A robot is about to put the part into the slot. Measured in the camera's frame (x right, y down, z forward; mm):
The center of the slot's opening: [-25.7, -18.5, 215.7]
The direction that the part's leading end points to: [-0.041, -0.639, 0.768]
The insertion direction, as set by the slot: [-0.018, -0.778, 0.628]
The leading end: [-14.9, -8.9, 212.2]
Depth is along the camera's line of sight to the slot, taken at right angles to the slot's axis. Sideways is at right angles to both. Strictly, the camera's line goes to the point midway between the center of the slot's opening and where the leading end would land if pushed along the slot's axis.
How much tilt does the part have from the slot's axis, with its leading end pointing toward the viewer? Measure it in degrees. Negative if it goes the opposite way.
-11
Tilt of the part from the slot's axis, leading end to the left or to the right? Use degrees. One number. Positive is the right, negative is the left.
0
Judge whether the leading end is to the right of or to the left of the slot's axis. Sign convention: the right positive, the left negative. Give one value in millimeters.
11.0
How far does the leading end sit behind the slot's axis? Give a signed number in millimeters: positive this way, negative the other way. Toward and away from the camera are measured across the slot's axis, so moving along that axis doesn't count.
2.1
